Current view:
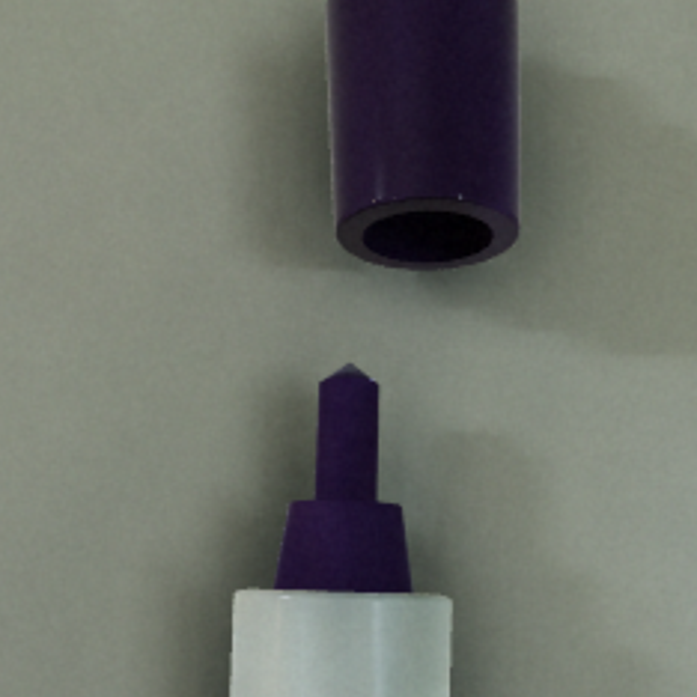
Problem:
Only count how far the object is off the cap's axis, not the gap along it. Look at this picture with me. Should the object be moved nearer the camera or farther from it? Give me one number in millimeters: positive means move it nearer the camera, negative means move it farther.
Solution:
+2 mm
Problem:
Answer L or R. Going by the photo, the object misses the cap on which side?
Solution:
L
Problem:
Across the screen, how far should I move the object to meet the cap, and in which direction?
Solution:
7 mm to the right
